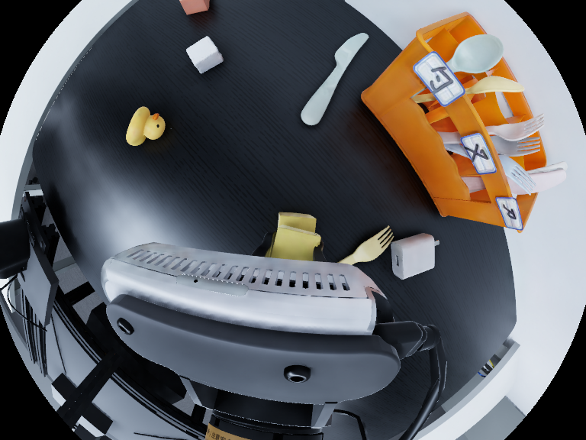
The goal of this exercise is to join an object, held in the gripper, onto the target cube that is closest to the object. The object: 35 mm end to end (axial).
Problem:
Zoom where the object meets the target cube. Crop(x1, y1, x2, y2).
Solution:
crop(240, 200, 340, 300)
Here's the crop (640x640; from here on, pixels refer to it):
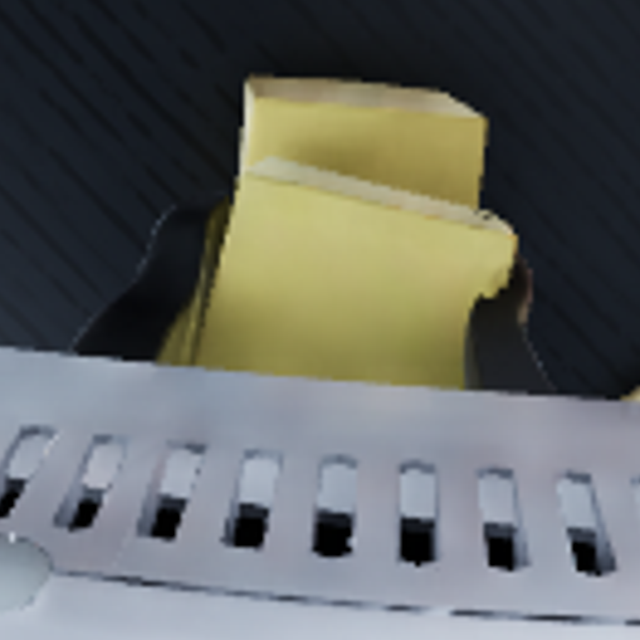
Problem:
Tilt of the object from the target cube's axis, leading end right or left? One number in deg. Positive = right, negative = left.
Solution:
5
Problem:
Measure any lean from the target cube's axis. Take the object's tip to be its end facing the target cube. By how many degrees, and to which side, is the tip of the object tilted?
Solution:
5° to the right
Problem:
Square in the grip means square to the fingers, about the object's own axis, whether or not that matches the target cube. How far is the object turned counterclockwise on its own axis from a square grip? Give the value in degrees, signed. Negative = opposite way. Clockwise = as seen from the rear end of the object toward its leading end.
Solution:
-9
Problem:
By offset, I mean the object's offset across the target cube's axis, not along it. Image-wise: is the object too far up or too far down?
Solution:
Too far down
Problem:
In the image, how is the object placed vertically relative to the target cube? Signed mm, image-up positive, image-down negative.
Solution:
-9.7 mm
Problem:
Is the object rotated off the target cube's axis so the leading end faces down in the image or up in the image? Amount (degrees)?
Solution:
6 degrees down
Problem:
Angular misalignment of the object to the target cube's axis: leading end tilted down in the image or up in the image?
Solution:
Down
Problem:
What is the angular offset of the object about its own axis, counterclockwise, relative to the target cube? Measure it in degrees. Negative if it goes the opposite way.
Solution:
-8
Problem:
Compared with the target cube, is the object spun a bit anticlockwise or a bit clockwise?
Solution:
clockwise
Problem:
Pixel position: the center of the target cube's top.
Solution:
(358, 224)
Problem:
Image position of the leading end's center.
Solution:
(355, 297)
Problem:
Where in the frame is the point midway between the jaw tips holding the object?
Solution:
(351, 264)
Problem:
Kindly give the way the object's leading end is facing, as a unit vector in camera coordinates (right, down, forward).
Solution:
[0.03, -0.03, 1.00]
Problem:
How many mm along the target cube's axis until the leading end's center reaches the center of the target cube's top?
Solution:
Can't tell exactly when looking along the axis: roughly 0 to 11 mm. A look from the side would settle it.
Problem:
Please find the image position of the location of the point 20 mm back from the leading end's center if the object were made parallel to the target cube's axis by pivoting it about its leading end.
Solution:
(367, 338)
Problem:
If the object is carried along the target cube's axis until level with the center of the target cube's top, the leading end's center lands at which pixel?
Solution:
(353, 289)
